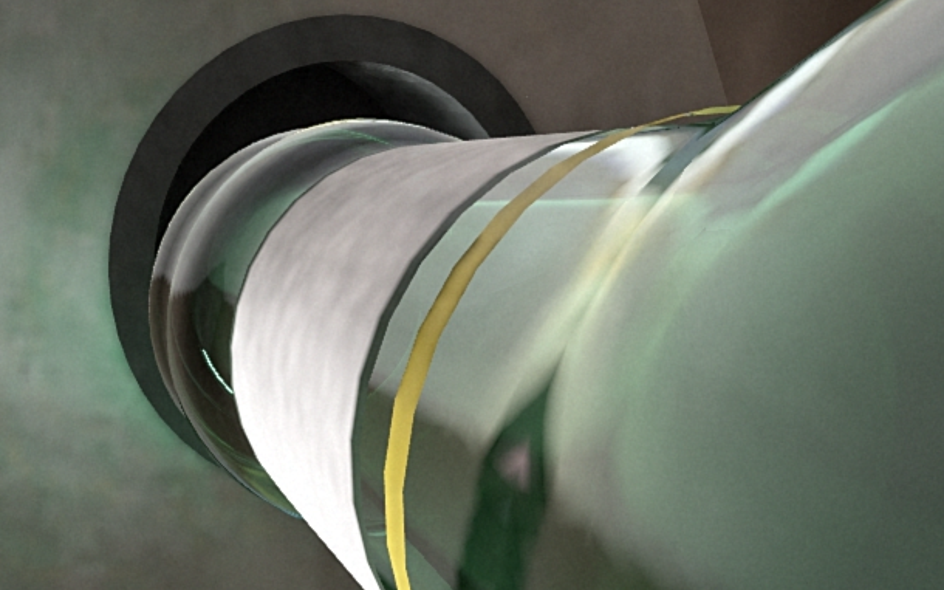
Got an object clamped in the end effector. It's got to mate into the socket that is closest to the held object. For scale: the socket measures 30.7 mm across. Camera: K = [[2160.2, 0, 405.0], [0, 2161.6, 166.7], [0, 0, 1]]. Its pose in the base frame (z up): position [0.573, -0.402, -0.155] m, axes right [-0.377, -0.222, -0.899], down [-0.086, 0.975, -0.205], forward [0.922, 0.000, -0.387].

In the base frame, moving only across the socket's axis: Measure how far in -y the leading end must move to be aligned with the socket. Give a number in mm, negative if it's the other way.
4

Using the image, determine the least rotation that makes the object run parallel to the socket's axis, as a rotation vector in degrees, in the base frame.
[0, 0, 0]

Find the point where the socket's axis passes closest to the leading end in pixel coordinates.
(347, 258)

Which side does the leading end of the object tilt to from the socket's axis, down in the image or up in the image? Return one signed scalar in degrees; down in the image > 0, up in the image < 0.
0

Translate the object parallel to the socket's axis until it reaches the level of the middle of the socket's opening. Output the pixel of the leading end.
(304, 296)

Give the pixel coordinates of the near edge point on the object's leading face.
(154, 242)

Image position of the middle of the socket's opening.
(344, 257)

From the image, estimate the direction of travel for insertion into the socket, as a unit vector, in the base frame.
[1.00, 0.01, 0.00]

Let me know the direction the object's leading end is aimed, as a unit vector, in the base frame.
[1.00, 0.01, -0.01]

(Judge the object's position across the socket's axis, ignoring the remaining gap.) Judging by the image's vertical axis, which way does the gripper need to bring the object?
Up

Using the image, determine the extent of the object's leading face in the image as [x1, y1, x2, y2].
[143, 129, 461, 463]

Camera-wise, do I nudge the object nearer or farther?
farther

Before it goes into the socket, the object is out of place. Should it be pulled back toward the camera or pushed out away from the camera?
Pushed out

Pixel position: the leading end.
(307, 297)

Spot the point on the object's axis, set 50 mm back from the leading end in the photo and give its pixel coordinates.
(603, 418)

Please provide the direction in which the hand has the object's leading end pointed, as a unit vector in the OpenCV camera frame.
[-0.37, -0.08, 0.92]

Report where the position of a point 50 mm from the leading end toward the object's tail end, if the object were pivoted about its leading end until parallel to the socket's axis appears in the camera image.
(607, 418)
